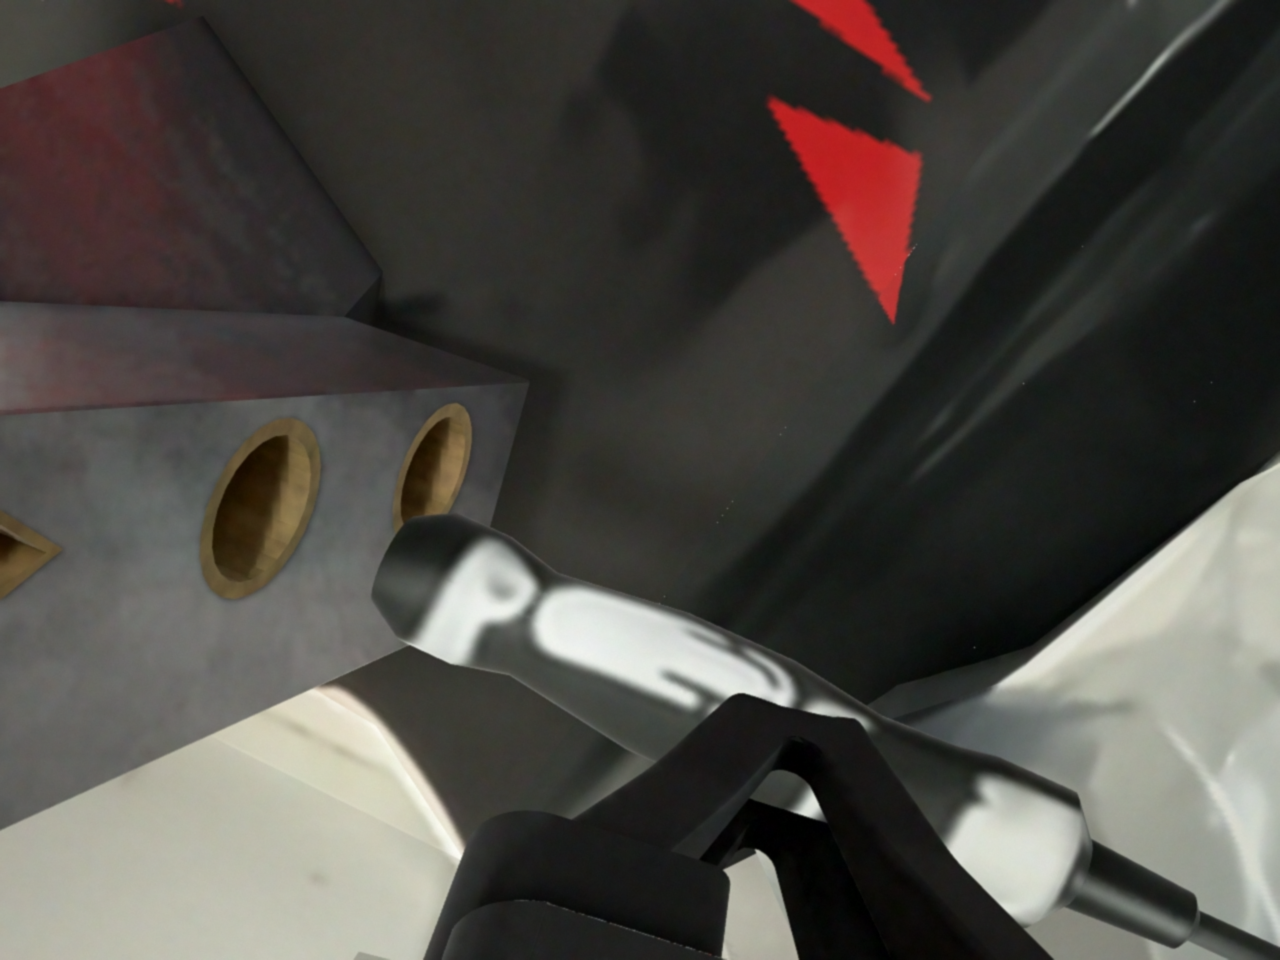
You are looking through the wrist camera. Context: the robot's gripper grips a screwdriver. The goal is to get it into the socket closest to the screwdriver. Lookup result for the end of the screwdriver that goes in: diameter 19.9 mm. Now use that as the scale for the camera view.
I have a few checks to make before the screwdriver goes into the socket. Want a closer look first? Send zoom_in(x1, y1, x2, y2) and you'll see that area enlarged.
zoom_in(150, 150, 830, 830)
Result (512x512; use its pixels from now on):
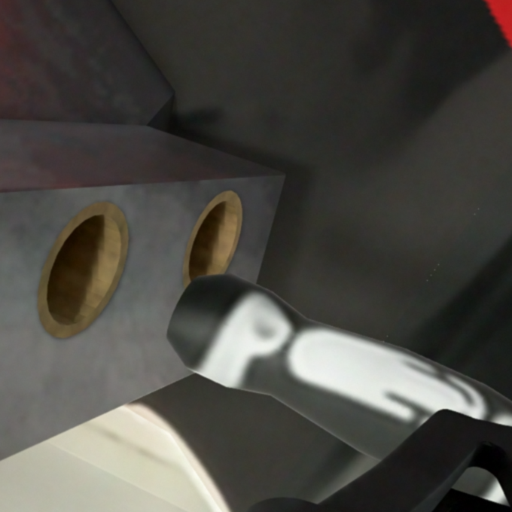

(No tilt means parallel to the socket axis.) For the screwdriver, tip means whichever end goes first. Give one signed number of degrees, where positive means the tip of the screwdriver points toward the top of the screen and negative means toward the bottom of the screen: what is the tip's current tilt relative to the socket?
3

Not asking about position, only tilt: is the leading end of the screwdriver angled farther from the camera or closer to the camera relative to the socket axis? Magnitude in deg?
Closer, 10 degrees

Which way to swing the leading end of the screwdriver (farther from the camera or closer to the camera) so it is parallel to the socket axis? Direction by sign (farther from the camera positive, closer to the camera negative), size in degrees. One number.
10

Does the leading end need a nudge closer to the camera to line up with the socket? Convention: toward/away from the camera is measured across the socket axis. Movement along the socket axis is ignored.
Yes

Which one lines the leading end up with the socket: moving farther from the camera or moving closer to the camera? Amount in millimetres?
Closer, 7.7 mm
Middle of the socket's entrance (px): (85, 270)
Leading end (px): (184, 308)
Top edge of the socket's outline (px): (109, 216)
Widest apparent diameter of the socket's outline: 119 px
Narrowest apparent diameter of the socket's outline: 61 px
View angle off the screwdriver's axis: 76 degrees
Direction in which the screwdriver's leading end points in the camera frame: [-0.91, -0.40, 0.11]
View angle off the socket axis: 60 degrees
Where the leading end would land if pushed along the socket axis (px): (104, 277)
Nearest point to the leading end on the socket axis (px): (168, 302)
